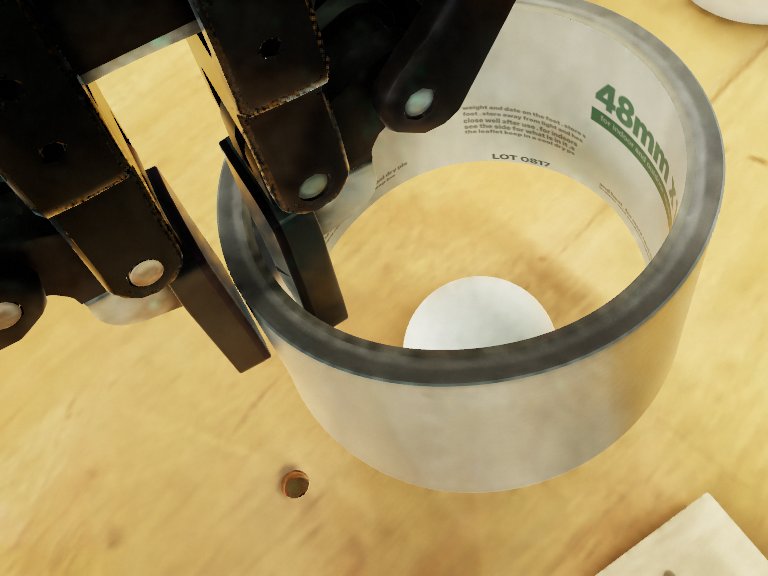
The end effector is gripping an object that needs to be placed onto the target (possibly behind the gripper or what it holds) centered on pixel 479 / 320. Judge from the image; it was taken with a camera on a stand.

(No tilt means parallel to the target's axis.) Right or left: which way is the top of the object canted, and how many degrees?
Left, 3 degrees
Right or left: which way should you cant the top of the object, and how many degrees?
Right, 3 degrees
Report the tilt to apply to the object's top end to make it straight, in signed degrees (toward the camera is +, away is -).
+4°
